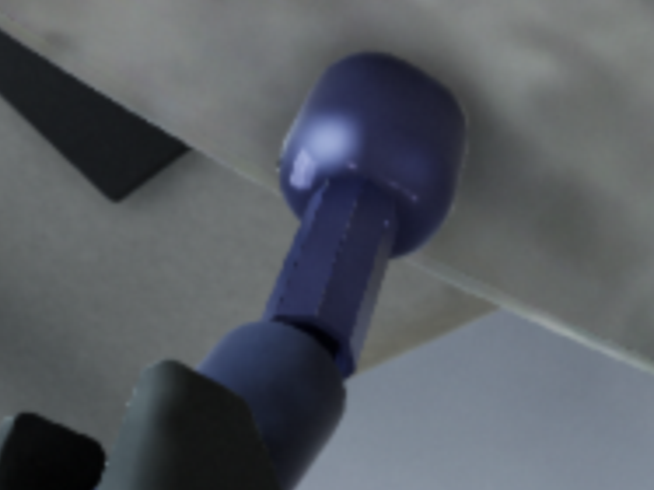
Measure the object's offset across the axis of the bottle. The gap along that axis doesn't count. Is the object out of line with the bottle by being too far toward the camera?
Yes

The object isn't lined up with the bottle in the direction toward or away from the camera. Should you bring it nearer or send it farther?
Farther

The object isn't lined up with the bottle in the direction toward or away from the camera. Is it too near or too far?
Too near

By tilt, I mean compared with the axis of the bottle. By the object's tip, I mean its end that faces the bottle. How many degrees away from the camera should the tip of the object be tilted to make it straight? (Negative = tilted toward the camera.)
-10.5°

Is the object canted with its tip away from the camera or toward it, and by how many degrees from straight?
Tip away from the camera, 10.5°

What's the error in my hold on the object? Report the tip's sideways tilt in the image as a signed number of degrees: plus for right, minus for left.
9.5°

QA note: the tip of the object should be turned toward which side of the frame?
Left

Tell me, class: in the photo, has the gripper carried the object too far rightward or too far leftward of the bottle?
It has carried it too far leftward.
